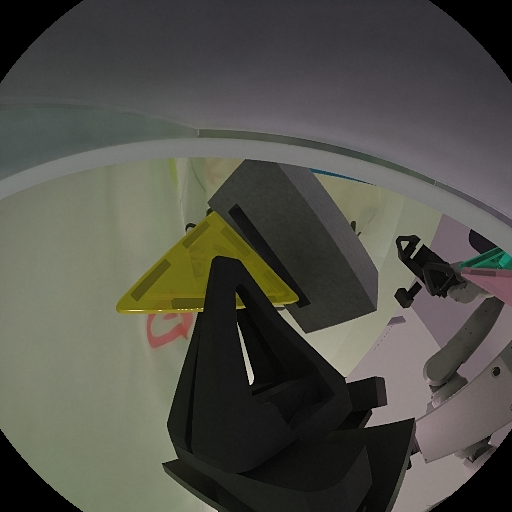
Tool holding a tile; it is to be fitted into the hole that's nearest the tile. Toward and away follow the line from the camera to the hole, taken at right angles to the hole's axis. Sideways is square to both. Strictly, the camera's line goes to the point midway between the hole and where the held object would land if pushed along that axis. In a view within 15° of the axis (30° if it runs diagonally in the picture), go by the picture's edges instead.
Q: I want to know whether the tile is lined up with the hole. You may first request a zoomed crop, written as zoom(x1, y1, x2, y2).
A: zoom(160, 120, 360, 320)
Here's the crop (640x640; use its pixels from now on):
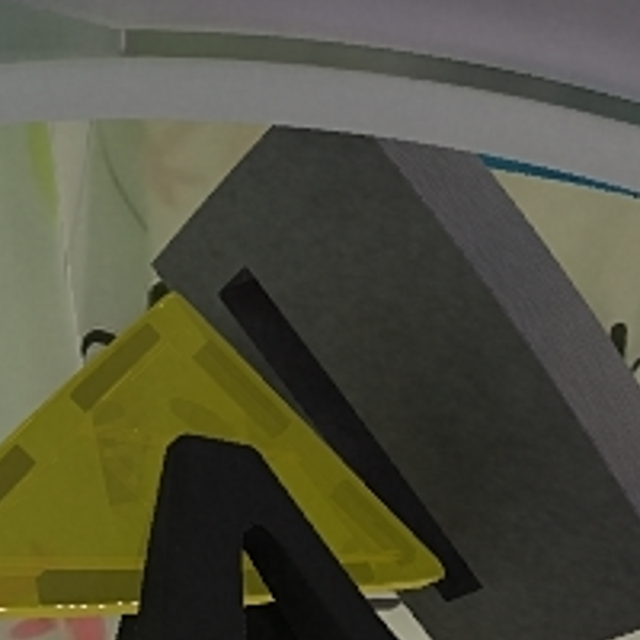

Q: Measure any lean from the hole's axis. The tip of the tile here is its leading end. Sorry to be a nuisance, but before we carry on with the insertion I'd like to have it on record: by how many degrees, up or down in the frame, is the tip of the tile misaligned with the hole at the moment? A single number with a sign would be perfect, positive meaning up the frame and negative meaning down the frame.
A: +14°

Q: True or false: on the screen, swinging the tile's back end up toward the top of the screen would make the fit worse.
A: False

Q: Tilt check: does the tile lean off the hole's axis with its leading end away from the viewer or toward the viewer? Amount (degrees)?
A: away, 3°

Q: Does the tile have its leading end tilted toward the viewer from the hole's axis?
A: no

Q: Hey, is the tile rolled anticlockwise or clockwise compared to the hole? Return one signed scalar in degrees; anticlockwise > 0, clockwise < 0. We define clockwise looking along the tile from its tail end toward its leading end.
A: -1

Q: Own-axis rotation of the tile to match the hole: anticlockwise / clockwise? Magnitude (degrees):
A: anticlockwise, 1°

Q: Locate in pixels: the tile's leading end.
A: (309, 444)

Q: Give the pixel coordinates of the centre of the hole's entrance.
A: (351, 441)

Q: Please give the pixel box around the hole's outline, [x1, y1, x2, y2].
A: [216, 265, 483, 602]

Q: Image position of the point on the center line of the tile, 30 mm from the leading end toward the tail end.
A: (251, 560)

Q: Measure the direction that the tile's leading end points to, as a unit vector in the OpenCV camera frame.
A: [0.28, -0.54, 0.79]

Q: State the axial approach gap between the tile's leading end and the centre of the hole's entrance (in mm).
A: 9.3 mm

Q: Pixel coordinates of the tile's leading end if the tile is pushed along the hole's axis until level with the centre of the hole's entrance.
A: (334, 423)

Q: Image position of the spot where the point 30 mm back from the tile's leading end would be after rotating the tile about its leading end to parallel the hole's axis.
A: (208, 532)
